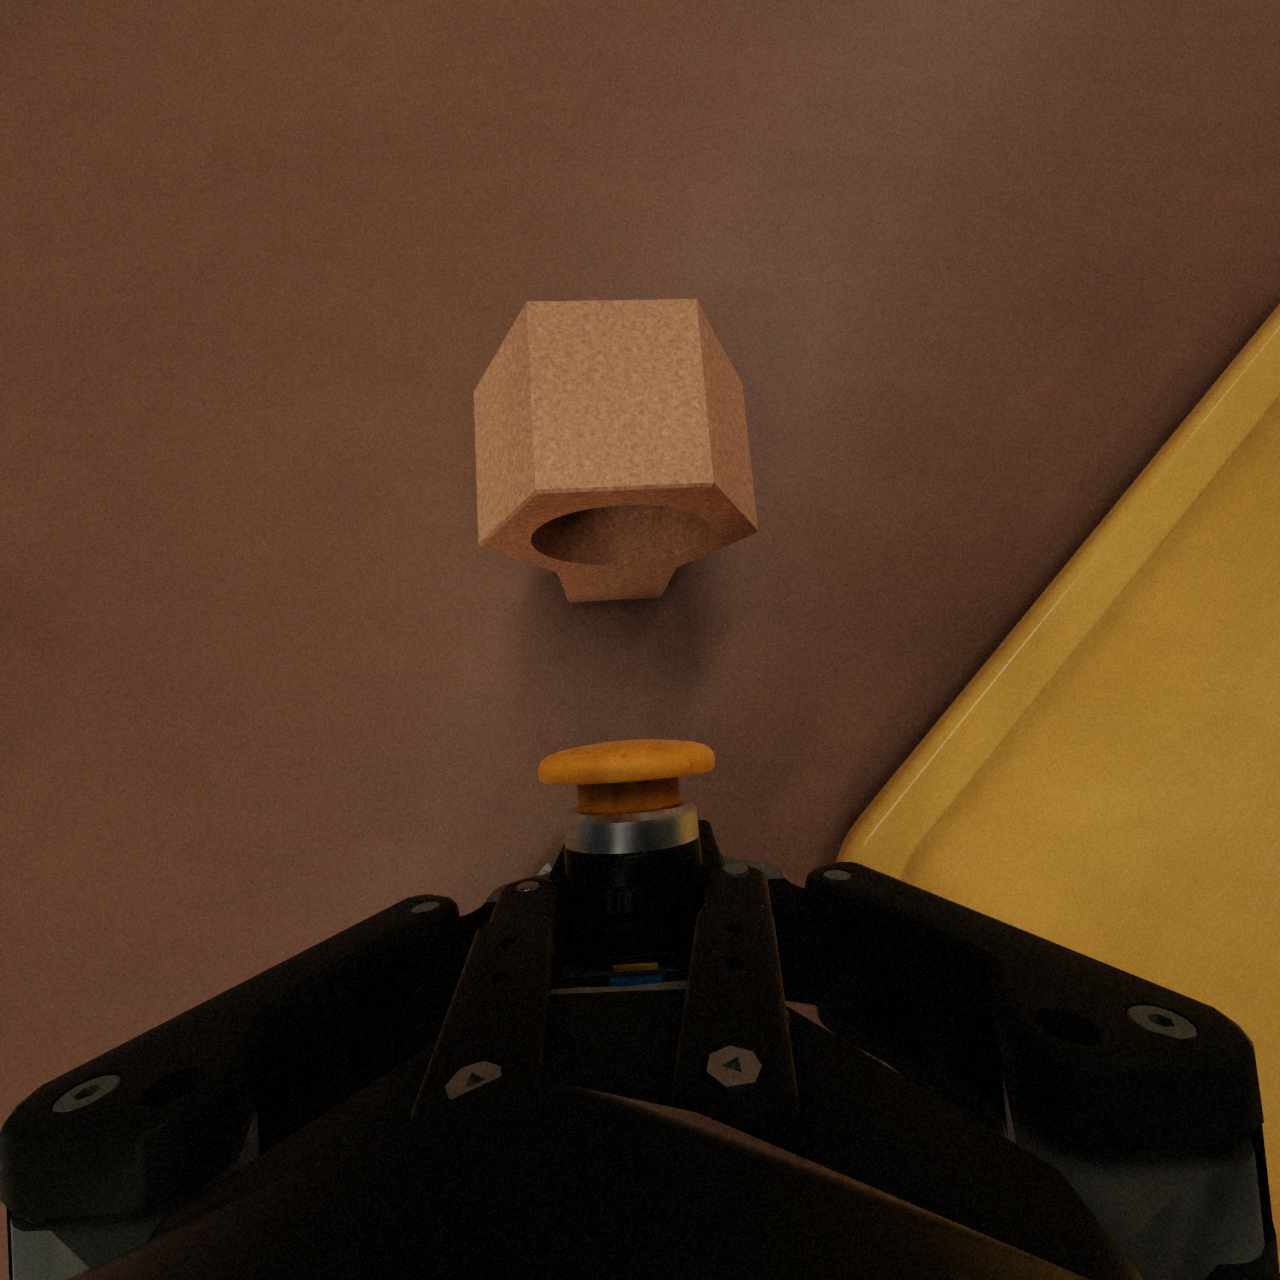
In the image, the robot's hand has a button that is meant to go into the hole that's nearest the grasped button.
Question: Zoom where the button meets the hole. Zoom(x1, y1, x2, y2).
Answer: zoom(230, 370, 880, 1020)
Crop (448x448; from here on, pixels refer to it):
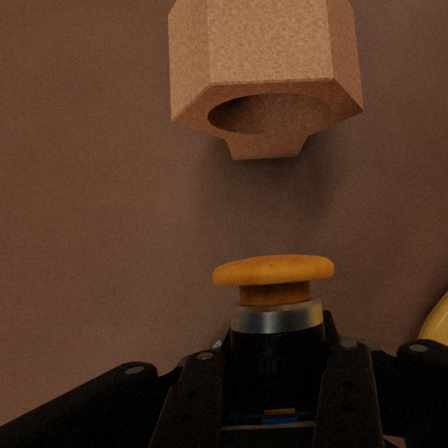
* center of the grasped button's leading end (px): (272, 255)
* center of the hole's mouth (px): (269, 116)
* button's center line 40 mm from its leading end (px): (281, 385)
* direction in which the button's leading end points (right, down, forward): [-0.07, -0.98, 0.16]
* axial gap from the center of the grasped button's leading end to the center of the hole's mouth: 49 mm
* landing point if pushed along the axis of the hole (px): (262, 112)
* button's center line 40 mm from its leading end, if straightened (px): (281, 384)

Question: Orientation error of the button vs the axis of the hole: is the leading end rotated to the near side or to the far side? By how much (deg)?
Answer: far side, 1°

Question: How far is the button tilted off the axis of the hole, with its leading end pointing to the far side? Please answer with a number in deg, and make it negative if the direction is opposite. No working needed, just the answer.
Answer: 1

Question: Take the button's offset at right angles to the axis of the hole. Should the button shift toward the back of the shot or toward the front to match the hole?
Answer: Toward the back

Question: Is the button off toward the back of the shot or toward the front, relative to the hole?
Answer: Toward the front
